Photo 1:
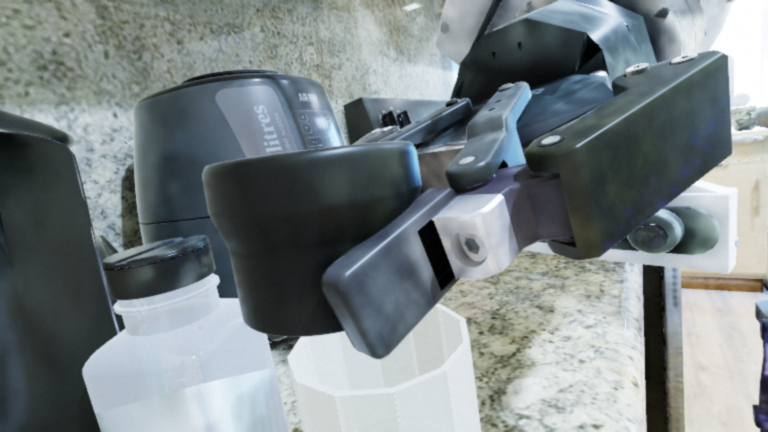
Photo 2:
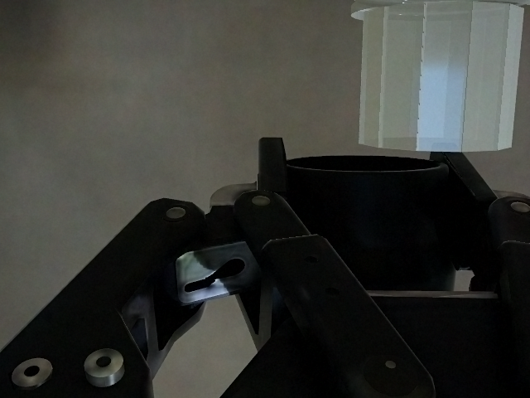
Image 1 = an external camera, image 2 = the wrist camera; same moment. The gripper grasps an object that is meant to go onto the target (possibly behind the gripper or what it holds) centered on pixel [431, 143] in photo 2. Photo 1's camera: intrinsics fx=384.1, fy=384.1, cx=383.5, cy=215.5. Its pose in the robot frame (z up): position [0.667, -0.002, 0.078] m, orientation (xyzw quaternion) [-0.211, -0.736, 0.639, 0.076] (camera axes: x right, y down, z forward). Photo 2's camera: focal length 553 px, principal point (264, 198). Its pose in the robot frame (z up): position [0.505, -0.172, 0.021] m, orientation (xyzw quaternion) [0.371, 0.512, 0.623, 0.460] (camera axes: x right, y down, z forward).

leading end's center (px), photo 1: (333, 296)
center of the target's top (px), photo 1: (378, 337)
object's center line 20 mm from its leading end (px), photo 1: (322, 224)
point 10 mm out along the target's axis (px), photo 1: (371, 296)
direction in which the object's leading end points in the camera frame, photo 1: [0.12, 0.98, 0.16]
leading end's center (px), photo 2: (360, 162)
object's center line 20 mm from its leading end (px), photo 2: (359, 231)
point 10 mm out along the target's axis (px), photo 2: (429, 178)
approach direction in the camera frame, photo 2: [0.01, -0.98, -0.20]
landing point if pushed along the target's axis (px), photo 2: (361, 144)
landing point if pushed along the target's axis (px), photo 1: (336, 313)
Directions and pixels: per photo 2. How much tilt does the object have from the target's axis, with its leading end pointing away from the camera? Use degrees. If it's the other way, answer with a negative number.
+2
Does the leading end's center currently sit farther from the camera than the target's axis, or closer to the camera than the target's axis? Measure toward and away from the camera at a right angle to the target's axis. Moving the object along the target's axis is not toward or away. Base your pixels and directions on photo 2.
closer
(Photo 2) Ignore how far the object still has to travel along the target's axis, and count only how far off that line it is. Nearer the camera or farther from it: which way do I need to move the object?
Farther from it.
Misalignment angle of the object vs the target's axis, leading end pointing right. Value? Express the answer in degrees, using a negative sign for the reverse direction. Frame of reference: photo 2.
-1
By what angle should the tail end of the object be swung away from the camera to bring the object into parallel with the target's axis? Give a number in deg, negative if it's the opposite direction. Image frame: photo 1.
0
